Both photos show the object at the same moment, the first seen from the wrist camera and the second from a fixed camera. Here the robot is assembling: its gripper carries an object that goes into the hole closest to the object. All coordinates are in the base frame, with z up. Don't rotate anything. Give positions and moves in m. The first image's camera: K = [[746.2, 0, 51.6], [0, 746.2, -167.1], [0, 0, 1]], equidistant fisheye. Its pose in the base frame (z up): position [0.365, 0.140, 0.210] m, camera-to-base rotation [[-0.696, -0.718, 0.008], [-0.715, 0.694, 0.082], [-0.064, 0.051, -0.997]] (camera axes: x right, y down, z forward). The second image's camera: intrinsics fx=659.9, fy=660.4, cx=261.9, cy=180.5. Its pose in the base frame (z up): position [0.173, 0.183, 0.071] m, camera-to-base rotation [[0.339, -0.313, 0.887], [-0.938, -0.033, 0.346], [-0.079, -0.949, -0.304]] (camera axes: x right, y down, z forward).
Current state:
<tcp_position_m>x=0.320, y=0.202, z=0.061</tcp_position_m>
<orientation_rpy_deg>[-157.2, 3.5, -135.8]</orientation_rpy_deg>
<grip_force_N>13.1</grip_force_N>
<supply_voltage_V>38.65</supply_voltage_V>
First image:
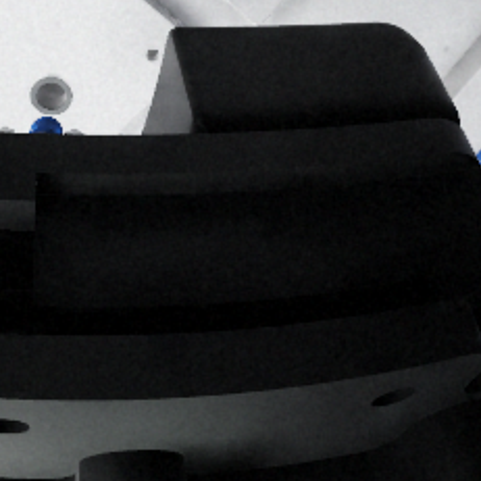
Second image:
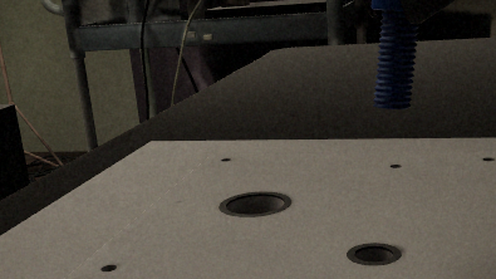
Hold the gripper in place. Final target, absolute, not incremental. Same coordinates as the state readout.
x=0.320, y=0.202, z=0.061

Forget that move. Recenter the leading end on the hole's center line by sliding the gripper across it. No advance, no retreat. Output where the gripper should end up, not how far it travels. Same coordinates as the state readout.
x=0.317, y=0.206, z=0.061
